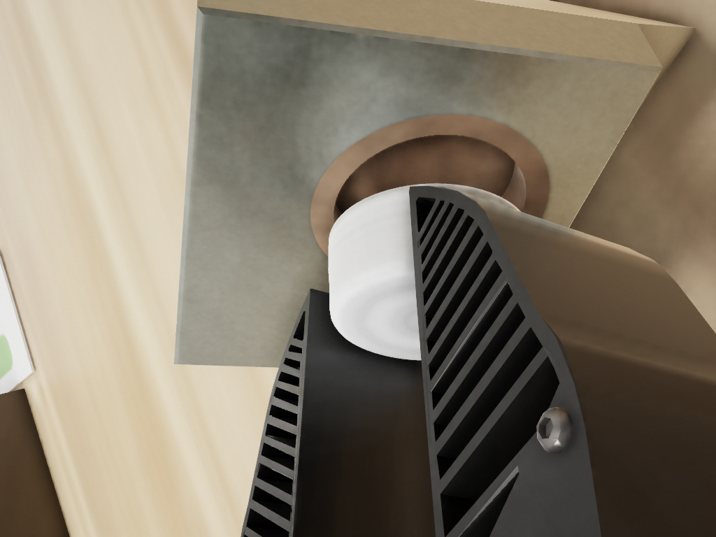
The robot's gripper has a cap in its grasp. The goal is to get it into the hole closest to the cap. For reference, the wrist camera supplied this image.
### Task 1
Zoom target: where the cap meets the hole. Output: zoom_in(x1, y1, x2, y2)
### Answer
zoom_in(280, 0, 690, 410)
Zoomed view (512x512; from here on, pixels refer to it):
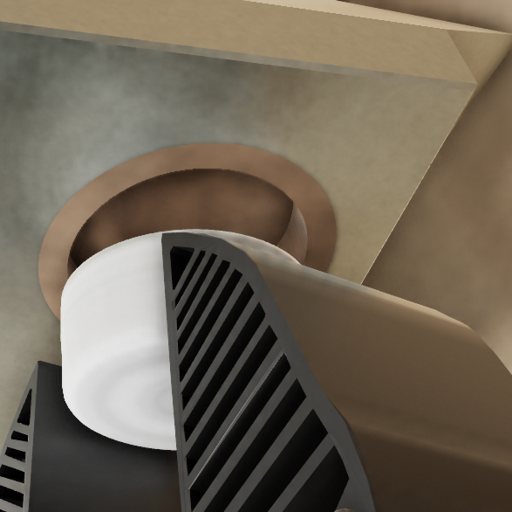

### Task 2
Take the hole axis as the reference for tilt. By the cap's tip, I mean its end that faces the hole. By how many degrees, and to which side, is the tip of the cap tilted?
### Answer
8° to the right

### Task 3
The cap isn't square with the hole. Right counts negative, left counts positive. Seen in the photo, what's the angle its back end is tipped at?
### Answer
8°

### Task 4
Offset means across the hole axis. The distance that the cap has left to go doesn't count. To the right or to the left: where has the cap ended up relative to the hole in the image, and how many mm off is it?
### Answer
To the left, 1 mm

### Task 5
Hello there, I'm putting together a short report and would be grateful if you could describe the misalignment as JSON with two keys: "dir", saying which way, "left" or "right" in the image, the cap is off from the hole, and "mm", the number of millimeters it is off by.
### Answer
{"dir": "left", "mm": 1}

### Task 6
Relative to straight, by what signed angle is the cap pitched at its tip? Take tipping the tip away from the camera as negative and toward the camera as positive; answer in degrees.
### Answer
+8°

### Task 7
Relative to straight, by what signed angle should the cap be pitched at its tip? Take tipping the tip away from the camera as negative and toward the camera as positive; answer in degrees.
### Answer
-8°

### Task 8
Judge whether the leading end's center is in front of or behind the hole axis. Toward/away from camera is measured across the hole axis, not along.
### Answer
in front

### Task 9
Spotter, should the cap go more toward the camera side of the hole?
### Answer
No

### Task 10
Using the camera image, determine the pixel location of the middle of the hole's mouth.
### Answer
[187, 262]

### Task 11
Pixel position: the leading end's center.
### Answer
[186, 304]

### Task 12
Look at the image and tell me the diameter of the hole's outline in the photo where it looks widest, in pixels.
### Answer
244 px

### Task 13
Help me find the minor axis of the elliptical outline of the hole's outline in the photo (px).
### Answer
167 px

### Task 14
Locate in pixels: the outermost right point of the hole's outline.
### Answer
[307, 235]

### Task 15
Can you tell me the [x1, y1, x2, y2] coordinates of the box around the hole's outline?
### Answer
[68, 168, 307, 340]

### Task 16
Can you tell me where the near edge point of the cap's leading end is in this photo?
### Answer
[166, 229]

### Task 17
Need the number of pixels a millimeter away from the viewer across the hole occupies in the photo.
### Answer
5.2

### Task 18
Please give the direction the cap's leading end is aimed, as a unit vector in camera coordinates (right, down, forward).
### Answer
[0.01, -0.86, 0.52]

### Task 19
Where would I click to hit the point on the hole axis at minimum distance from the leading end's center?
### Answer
[199, 314]

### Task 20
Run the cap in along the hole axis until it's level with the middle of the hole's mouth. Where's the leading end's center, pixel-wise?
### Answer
[175, 252]

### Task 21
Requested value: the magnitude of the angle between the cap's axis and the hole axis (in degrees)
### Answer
11°
